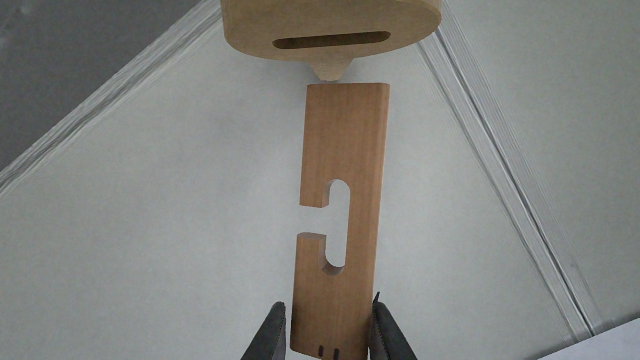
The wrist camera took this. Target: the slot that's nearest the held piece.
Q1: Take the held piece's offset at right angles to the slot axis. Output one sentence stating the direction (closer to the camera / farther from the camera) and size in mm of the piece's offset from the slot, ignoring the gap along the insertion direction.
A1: The piece is 18.1 mm farther from the camera.
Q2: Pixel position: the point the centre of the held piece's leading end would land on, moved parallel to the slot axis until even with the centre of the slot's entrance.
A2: x=346, y=54
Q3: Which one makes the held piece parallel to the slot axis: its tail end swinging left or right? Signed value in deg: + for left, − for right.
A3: -7
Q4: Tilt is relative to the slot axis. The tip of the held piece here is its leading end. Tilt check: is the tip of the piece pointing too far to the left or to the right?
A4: right
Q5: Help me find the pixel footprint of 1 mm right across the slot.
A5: 3.9
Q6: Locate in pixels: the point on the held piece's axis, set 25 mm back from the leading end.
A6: x=341, y=162
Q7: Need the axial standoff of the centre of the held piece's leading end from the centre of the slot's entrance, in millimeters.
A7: 9.9
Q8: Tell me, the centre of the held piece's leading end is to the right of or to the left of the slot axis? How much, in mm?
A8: 4.2 mm right
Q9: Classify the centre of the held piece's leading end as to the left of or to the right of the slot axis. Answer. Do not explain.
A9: right
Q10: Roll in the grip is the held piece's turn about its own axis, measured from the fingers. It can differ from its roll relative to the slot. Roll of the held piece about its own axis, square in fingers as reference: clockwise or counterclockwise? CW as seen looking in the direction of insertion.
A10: counterclockwise
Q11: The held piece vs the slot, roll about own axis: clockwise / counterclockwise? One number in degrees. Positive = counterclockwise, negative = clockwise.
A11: 16
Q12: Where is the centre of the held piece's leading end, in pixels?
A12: x=347, y=87
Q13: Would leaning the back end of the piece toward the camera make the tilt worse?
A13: Yes
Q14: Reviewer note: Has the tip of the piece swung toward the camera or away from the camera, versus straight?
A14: The tip has swung 10° away from the camera.
